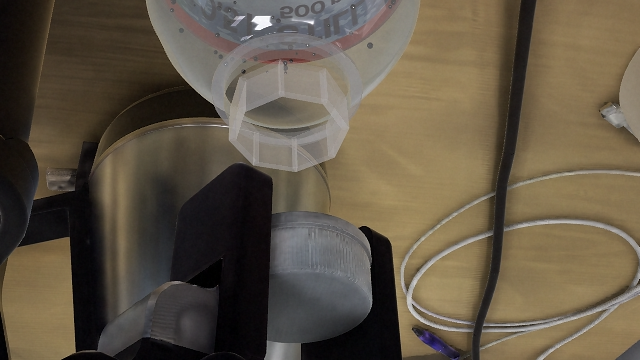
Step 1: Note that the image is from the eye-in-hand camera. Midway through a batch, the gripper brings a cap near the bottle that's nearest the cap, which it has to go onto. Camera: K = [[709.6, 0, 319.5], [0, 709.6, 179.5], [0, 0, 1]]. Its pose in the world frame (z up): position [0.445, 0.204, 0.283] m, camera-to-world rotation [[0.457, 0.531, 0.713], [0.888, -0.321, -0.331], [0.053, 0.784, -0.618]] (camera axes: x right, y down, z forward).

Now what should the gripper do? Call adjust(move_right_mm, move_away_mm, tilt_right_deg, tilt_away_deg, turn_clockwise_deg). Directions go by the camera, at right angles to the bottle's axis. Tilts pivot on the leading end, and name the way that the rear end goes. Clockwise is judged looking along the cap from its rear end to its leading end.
adjust(-0.5, -14.0, 0, 1, 0)

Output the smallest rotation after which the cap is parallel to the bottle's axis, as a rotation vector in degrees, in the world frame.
[0, 1, 0]

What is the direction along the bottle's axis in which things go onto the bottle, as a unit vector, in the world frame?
[0.00, 0.00, -1.00]

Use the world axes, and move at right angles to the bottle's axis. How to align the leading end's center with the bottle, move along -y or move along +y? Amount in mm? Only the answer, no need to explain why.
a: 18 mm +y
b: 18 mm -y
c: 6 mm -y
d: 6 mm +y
d

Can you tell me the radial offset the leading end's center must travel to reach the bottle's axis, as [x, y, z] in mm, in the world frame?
[-12.6, 6.0, 0.0]

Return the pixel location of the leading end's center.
(296, 255)

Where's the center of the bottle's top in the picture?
(288, 134)

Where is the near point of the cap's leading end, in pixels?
(294, 210)

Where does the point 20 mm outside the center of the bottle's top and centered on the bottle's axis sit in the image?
(291, 218)

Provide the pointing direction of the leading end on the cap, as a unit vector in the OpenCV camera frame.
[-0.05, -0.77, 0.63]

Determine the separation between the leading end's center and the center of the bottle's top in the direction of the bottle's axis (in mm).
19

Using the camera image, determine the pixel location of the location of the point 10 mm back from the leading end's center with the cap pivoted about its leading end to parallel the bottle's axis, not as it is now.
(297, 301)

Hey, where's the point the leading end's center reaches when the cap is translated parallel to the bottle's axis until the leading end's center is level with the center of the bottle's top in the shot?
(293, 179)
